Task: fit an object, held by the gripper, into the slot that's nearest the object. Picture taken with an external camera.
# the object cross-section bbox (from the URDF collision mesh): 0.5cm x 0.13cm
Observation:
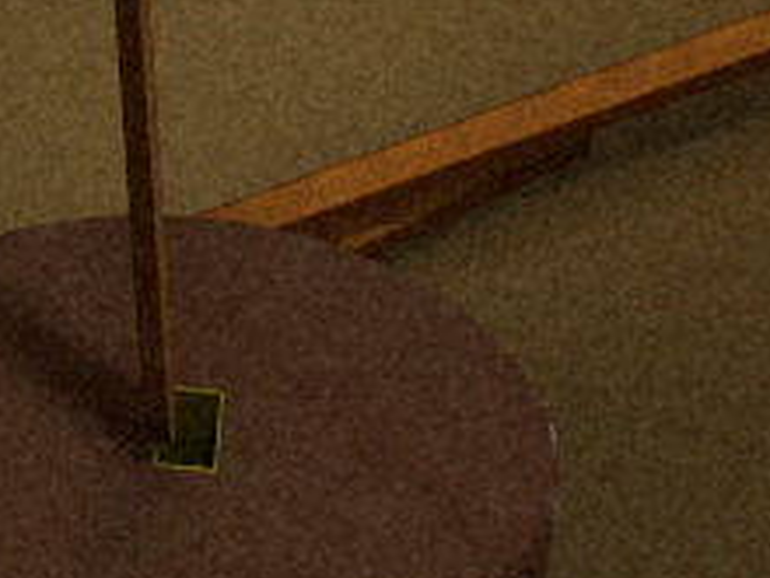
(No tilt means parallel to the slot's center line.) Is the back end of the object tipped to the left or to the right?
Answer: left
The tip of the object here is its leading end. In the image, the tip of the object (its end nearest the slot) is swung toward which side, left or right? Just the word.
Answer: right
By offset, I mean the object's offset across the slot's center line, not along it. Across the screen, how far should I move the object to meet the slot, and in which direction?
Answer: 1.4 mm to the right
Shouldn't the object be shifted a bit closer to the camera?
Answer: No
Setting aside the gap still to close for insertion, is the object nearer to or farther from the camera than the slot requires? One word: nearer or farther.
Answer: nearer
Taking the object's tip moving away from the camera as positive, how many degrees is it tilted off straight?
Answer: -2°
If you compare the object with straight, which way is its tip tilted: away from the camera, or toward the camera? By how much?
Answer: Toward the camera, 2 degrees
